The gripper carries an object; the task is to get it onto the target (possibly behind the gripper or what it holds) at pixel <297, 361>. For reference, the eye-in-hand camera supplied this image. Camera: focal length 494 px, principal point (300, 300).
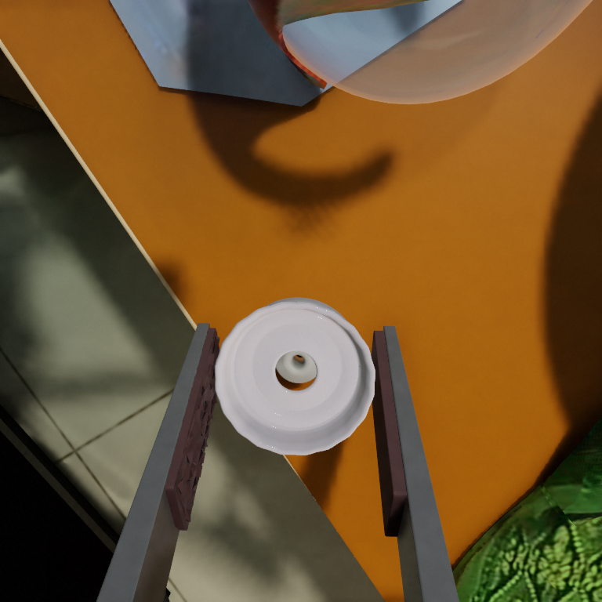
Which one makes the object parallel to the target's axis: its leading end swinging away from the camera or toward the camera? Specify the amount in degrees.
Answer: Toward, 2°

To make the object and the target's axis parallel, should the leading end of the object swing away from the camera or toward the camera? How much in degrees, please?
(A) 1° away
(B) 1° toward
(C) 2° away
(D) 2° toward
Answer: D

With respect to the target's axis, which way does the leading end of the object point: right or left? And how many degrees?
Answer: Left, 4°

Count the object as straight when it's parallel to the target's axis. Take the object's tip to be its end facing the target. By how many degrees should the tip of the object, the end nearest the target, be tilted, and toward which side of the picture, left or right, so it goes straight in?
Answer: 4° to the right

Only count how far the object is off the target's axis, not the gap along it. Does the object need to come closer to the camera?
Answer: No.

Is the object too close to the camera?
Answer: Yes.
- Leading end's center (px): (298, 357)
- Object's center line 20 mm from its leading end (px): (294, 377)
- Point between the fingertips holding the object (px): (296, 350)
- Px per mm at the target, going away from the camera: 2.8
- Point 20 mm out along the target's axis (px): (289, 381)
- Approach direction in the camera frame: [0.11, -0.19, 0.97]
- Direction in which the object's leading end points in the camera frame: [0.04, -0.18, 0.98]
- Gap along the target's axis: 3.3 mm
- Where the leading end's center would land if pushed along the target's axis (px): (299, 354)
